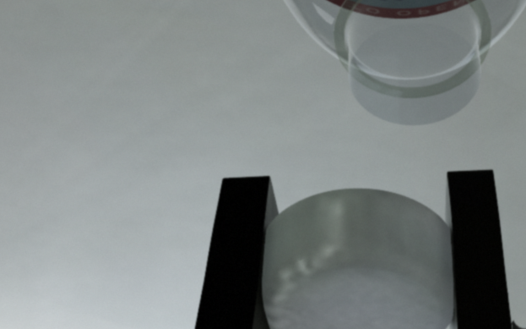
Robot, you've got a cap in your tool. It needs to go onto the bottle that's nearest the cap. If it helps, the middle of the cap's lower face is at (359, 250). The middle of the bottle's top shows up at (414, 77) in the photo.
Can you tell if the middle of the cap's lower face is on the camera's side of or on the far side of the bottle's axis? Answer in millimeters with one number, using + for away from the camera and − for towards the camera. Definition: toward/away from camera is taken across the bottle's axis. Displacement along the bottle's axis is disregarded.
5.6

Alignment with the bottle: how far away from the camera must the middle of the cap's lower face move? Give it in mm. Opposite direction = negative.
-5.6

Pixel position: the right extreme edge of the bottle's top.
(482, 76)

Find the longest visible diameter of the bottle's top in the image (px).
134 px

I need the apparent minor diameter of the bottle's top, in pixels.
102 px

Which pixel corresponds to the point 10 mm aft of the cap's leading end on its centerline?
(358, 307)

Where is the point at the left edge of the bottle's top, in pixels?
(347, 78)

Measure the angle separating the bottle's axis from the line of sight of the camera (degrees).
41°

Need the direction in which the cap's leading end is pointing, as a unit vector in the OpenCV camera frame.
[-0.04, -0.76, 0.65]

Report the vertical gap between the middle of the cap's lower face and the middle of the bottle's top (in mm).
32.0 mm

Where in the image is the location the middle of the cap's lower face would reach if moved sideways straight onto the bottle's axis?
(422, 225)

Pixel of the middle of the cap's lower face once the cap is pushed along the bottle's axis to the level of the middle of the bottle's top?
(360, 103)

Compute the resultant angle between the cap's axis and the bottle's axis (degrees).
1°
